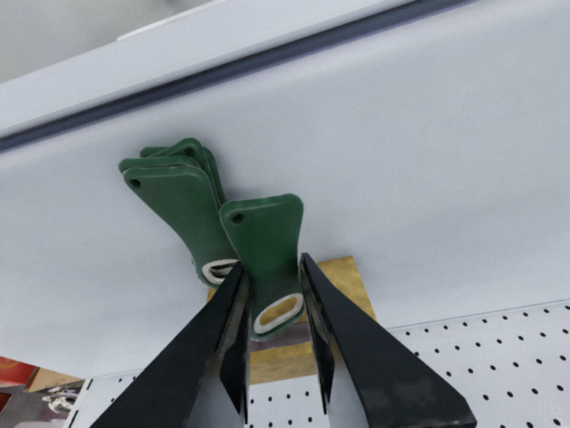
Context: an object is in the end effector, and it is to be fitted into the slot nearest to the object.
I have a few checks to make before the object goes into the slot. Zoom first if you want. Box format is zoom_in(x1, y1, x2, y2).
zoom_in(80, 128, 380, 428)
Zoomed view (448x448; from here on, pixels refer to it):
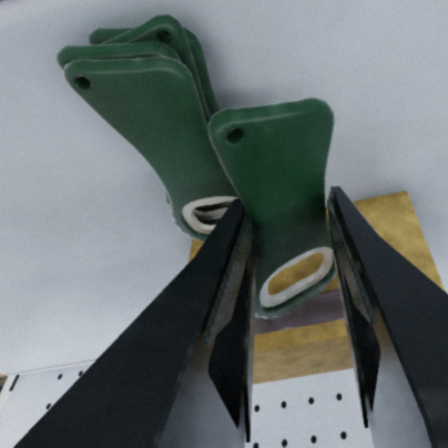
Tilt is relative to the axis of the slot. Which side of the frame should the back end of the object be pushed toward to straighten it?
Left
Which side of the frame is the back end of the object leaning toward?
Right
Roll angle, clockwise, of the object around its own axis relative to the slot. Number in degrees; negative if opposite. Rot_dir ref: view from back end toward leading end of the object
-25.6
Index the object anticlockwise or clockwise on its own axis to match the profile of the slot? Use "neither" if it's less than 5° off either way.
Clockwise
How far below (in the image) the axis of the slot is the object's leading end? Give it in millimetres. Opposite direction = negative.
-0.7
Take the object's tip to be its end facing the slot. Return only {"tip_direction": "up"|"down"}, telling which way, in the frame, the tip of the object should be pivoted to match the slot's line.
{"tip_direction": "up"}
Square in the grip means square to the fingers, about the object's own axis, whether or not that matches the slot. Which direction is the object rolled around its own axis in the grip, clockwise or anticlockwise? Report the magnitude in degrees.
25.5° anticlockwise
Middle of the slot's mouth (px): (304, 310)
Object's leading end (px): (300, 302)
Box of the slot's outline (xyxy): [251, 287, 361, 333]
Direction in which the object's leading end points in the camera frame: [0.07, 0.79, 0.61]
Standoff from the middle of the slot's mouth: 8.1 mm
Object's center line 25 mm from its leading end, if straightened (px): (285, 278)
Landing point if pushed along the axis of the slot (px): (304, 308)
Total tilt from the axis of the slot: 10.5°
